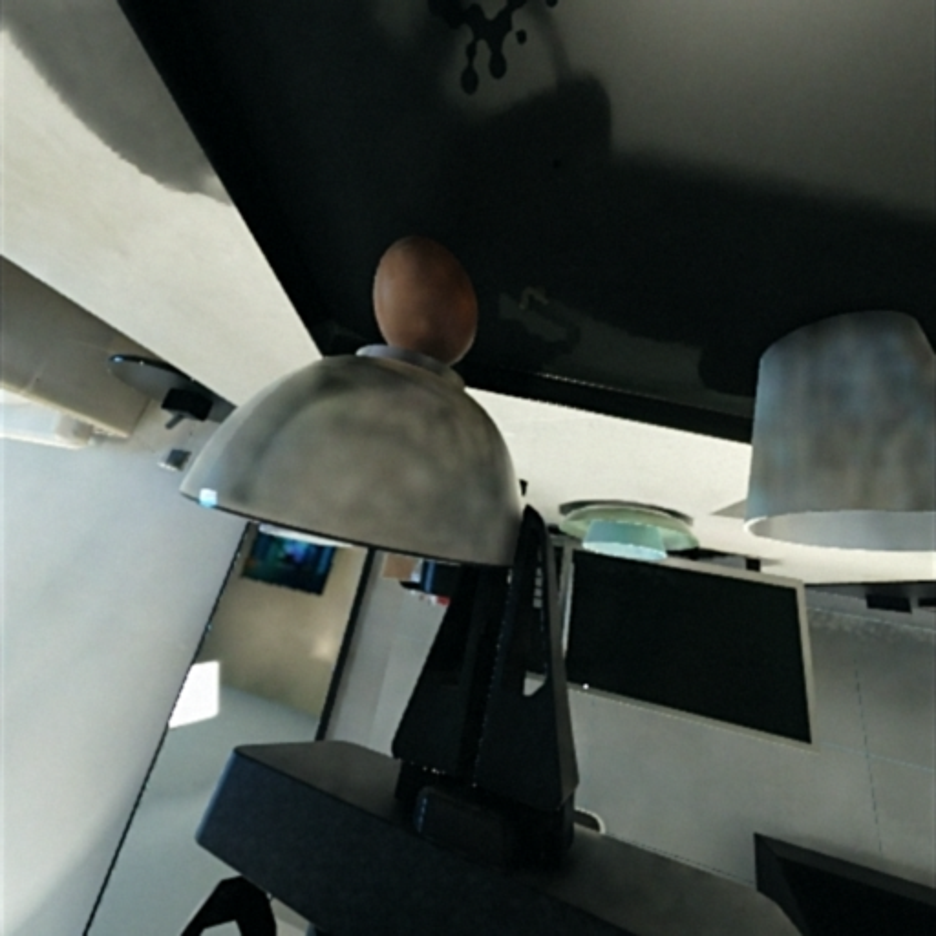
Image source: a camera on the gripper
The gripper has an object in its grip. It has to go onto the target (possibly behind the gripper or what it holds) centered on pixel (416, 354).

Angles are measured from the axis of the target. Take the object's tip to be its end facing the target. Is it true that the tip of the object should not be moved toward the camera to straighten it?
Yes

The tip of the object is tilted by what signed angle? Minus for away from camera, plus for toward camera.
+9°

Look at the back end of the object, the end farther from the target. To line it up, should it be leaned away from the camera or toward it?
Toward it
